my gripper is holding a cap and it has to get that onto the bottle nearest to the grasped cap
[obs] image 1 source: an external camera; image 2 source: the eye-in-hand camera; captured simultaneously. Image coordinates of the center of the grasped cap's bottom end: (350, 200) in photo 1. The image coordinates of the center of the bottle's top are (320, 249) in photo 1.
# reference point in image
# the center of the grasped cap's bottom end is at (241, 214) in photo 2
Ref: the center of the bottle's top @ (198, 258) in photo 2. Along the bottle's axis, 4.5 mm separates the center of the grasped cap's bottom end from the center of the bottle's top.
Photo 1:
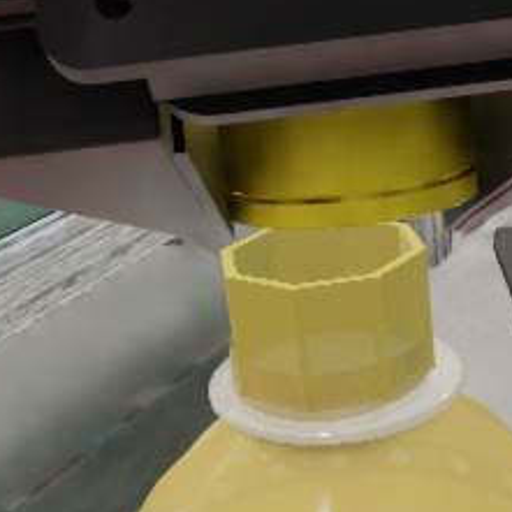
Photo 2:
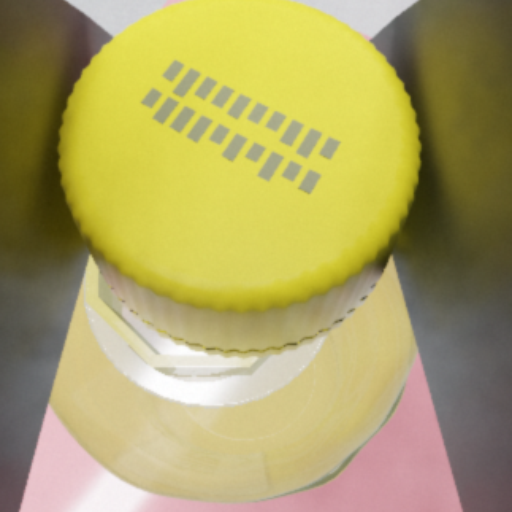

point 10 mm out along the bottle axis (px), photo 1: (311, 172)
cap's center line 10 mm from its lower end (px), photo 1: (342, 122)
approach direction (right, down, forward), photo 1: [0.13, 0.94, 0.32]
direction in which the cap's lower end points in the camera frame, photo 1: [0.12, 0.97, 0.22]
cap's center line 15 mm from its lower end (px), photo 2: (239, 152)
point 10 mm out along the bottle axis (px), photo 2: (190, 237)
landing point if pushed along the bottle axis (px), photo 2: (242, 224)
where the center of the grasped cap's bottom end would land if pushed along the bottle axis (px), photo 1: (353, 234)

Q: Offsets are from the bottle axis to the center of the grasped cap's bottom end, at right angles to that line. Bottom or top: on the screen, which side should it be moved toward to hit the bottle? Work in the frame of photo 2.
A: bottom

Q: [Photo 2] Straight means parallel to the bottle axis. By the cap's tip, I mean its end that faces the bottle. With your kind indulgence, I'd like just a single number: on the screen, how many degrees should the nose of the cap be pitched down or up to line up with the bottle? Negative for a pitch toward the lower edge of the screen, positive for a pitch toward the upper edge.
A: +6°

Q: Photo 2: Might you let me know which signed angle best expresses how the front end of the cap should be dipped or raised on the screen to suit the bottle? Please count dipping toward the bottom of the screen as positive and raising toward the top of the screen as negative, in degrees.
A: -6°
